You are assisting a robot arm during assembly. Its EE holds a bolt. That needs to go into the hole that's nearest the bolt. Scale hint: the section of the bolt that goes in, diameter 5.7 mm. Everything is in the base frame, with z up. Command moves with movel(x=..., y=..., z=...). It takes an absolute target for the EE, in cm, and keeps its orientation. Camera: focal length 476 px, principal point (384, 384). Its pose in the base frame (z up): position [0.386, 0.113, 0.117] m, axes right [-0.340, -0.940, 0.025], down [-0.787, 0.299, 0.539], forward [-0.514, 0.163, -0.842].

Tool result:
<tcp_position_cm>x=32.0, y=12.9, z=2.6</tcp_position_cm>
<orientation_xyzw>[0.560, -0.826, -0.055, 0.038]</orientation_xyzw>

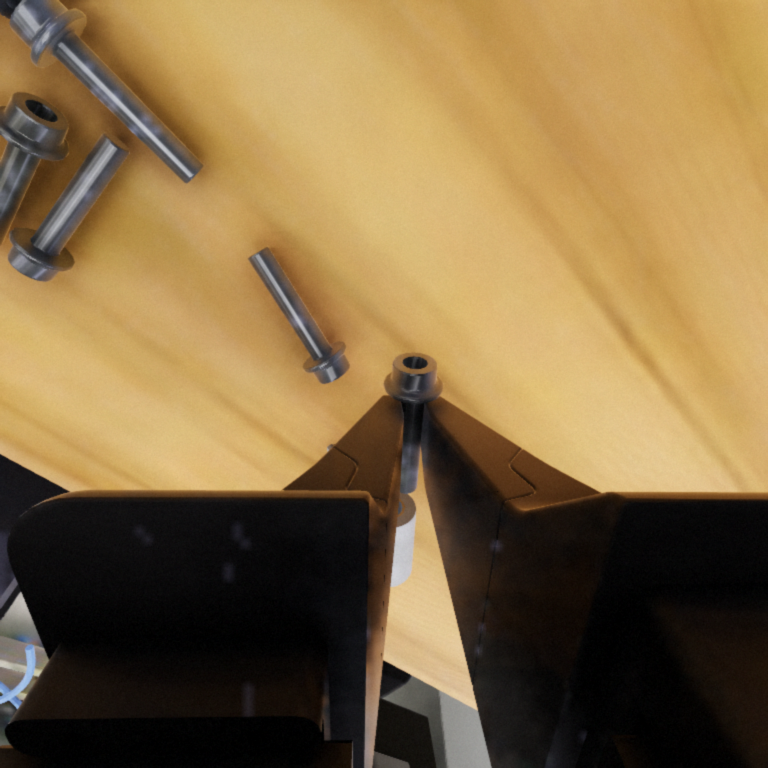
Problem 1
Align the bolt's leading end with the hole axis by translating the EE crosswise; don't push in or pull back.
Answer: movel(x=32.1, y=13.2, z=2.4)

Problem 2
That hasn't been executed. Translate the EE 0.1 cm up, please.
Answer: movel(x=32.0, y=12.9, z=2.7)
